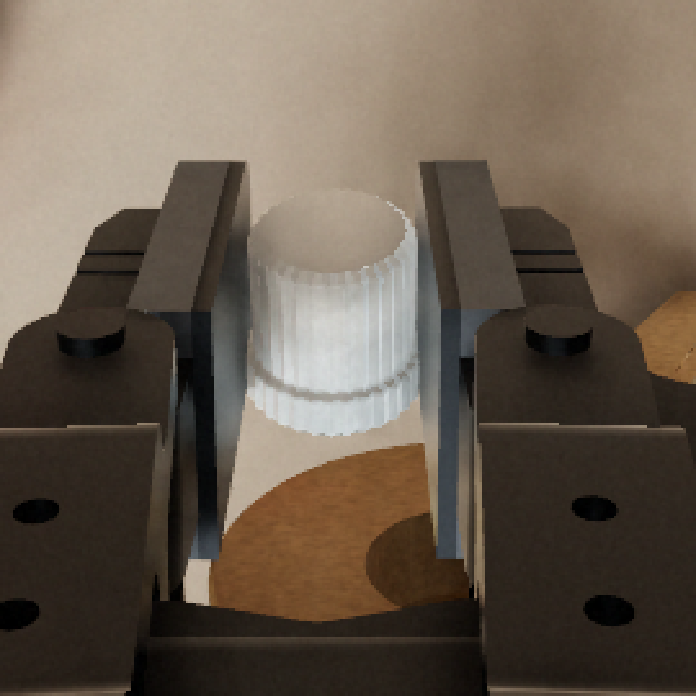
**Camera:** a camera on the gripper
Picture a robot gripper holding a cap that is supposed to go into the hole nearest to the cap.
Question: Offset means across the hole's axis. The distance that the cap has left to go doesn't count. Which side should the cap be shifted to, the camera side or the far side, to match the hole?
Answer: The far side, 3.4 mm.

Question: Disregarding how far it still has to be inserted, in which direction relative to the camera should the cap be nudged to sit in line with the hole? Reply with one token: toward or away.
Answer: away

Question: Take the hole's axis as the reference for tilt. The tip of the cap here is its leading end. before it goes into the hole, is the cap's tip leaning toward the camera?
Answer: no

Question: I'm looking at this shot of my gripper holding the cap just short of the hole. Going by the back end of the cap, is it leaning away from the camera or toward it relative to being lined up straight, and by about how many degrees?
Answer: Toward the camera, 14°

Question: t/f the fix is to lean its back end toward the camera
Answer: false

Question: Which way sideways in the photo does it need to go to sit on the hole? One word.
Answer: right

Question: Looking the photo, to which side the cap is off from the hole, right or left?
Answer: Left

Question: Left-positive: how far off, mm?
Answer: 13.7 mm
